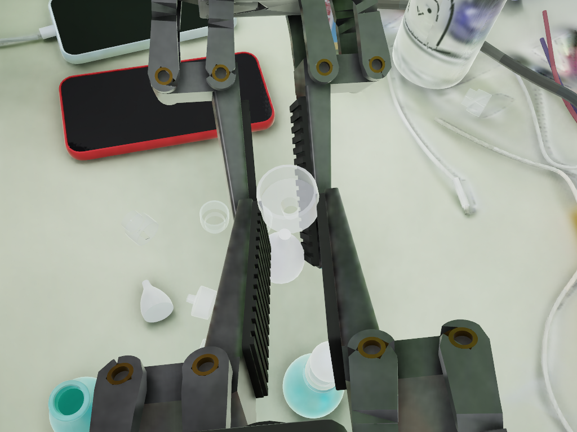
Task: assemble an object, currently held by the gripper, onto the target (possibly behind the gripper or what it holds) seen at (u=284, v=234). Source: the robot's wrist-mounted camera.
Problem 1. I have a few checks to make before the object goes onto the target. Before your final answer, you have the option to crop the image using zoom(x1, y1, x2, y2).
zoom(230, 170, 330, 270)
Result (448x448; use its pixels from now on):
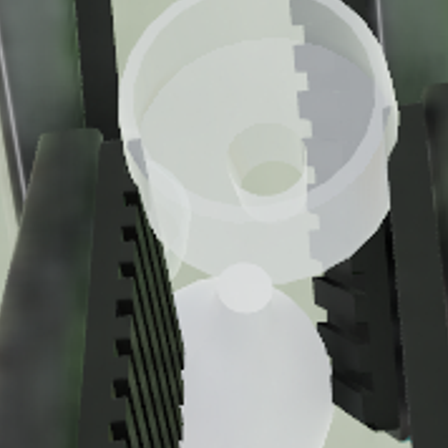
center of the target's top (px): (245, 287)
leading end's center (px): (273, 191)
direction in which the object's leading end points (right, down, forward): [0.08, 0.39, 0.91]
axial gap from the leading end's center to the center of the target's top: 17.4 mm
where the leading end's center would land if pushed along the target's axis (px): (253, 289)
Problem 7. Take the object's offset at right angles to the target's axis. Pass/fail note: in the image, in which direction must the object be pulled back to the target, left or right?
Left
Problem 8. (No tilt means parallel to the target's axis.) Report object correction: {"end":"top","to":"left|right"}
{"end":"top","to":"right"}
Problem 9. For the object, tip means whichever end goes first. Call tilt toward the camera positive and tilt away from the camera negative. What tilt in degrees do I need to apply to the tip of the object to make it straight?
+5.6°
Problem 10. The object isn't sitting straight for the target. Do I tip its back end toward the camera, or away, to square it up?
Away
